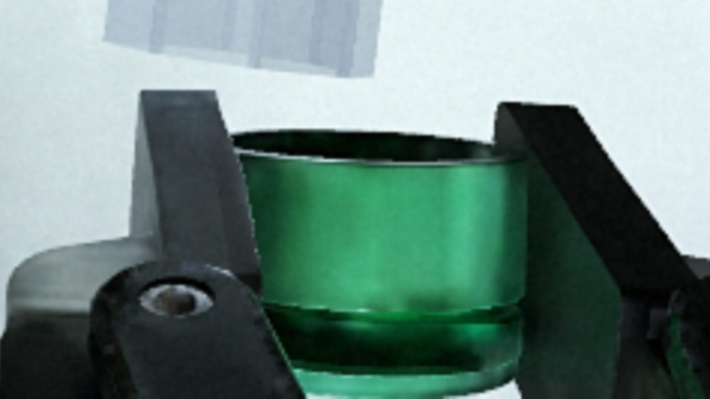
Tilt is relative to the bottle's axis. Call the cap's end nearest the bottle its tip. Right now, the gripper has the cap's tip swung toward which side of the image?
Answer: Left

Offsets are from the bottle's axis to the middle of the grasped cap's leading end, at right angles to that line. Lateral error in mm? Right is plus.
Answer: 12 mm

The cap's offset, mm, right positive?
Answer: 12 mm

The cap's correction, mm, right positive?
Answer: -12 mm
